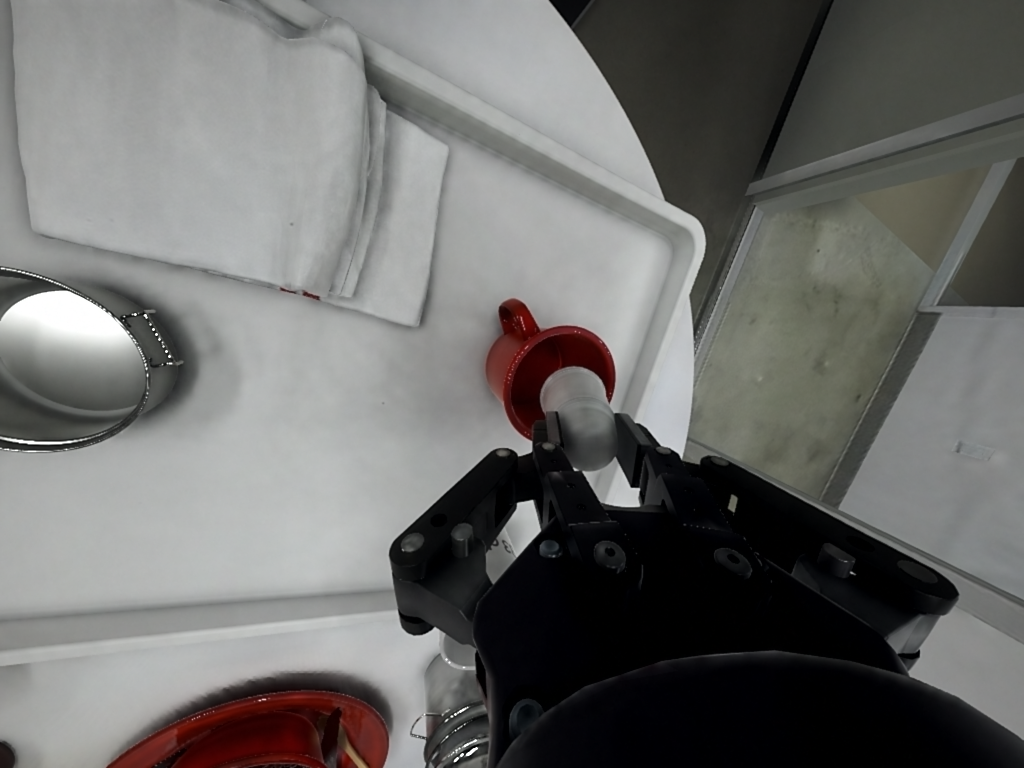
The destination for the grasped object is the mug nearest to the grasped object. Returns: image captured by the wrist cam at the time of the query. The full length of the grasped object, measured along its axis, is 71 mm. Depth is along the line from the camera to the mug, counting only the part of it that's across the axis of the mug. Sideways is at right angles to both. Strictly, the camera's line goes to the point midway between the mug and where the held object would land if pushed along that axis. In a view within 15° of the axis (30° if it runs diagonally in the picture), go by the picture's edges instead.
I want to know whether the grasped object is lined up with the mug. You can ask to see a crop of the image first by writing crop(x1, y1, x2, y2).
crop(460, 250, 700, 490)
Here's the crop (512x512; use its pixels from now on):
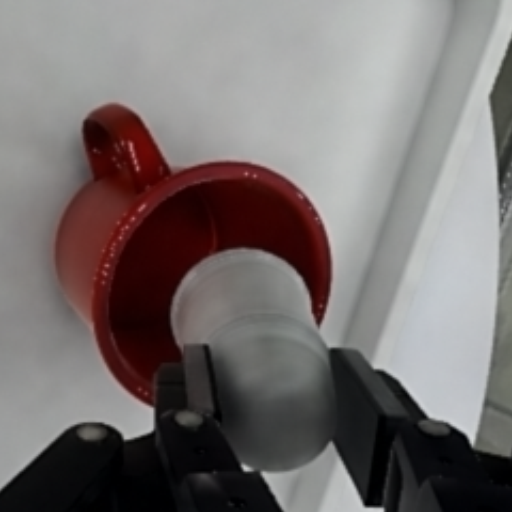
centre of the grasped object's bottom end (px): (239, 314)
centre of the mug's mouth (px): (222, 296)
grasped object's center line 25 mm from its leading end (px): (251, 345)
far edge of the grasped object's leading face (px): (293, 351)
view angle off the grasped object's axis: 23 degrees
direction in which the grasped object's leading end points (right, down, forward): [0.06, -0.32, 0.95]
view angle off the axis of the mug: 33 degrees
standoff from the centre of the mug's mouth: 9.8 mm
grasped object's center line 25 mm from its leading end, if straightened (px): (282, 340)
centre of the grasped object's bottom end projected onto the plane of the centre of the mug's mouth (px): (225, 305)

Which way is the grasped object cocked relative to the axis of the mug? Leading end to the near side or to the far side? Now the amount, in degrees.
17 degrees to the far side

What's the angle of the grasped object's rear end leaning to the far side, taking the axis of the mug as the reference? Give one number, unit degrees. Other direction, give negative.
-17

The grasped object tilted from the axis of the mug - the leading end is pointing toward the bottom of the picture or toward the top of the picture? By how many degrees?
14 degrees up

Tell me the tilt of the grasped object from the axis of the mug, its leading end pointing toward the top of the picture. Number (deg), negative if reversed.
+14

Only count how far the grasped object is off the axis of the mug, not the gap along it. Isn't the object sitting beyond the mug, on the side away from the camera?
Yes
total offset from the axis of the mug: 3.6 mm
